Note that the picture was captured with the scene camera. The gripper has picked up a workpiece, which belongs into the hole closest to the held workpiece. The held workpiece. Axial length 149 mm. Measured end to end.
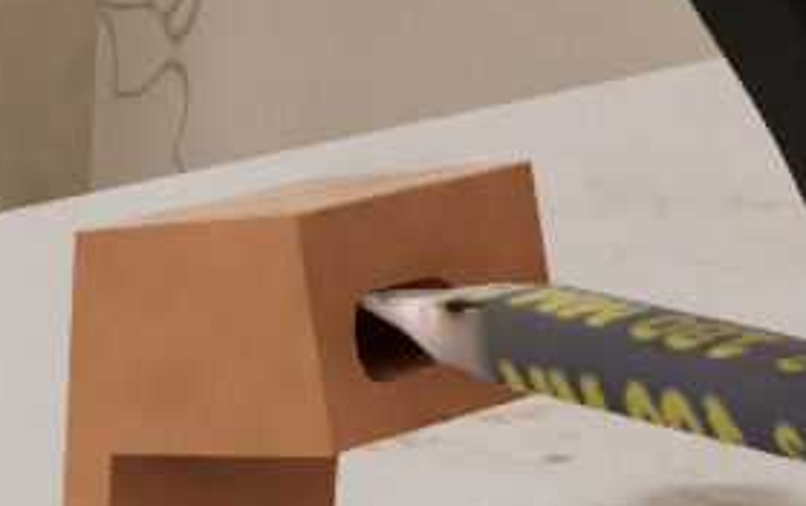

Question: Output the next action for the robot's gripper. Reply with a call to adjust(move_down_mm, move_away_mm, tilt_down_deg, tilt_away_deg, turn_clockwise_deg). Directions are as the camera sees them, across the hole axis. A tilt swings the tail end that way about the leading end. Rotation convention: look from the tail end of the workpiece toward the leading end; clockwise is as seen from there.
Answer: adjust(3.1, 8.0, -12, -2, 0)
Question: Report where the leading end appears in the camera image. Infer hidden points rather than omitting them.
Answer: [378, 298]
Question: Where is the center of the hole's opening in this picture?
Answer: [409, 329]
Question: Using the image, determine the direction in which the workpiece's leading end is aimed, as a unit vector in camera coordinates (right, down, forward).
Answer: [-0.61, -0.15, 0.77]
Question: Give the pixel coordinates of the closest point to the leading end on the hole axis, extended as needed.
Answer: [439, 328]
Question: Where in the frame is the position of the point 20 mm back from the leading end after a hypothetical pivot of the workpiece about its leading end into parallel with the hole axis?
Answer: [537, 291]
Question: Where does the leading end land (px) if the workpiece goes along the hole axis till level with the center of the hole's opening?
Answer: [348, 300]
